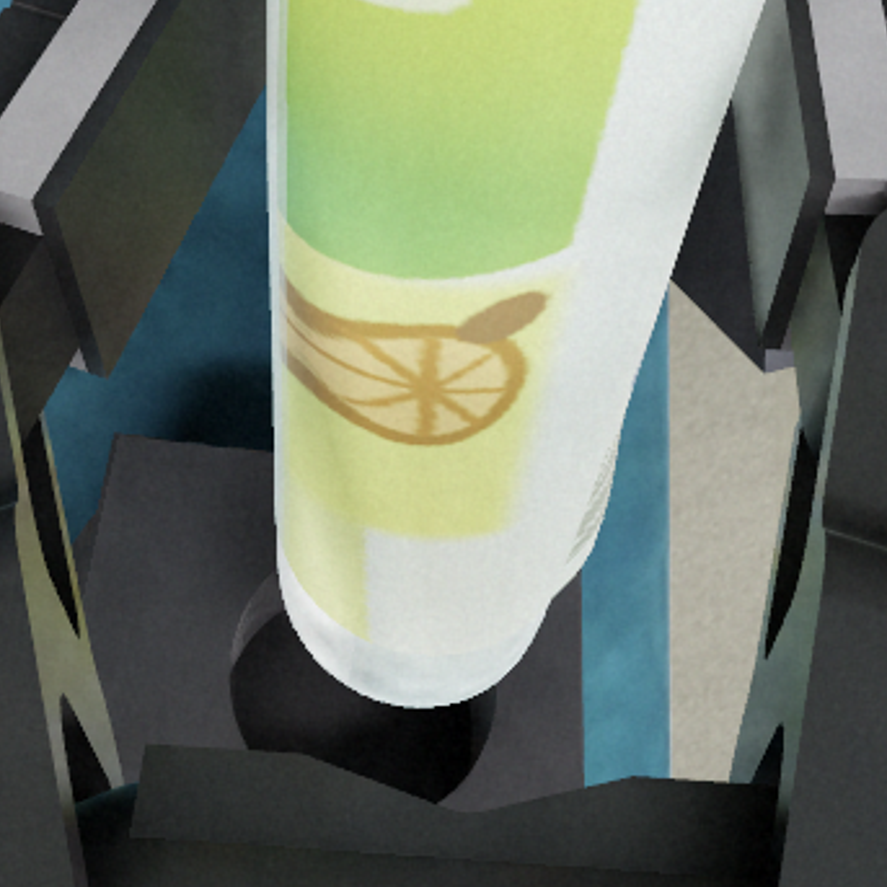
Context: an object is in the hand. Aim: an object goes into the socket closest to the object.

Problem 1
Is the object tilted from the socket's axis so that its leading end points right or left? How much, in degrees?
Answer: Right, 4°
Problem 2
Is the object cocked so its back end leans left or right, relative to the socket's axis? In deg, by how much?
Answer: Left, 4°
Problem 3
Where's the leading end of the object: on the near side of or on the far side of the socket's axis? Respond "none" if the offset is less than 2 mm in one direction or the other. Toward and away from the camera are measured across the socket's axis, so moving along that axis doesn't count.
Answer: Far side
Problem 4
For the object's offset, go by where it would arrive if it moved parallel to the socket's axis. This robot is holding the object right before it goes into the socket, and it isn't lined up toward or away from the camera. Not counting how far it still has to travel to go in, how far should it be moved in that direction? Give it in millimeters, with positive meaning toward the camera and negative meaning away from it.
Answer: +7 mm
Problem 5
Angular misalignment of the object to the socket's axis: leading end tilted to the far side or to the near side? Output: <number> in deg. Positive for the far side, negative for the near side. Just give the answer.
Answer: 4
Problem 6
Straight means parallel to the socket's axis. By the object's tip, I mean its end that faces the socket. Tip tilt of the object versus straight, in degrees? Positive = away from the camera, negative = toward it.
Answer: +4°
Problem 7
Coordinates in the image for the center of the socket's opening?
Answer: (365, 671)
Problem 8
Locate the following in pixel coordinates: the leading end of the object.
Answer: (414, 563)
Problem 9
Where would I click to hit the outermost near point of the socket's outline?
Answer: (315, 815)
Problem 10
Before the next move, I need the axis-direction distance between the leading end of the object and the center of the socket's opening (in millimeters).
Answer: 19 mm
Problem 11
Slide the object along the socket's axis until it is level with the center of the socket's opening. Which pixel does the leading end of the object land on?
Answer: (394, 622)
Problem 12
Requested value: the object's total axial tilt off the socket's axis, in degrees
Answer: 5°
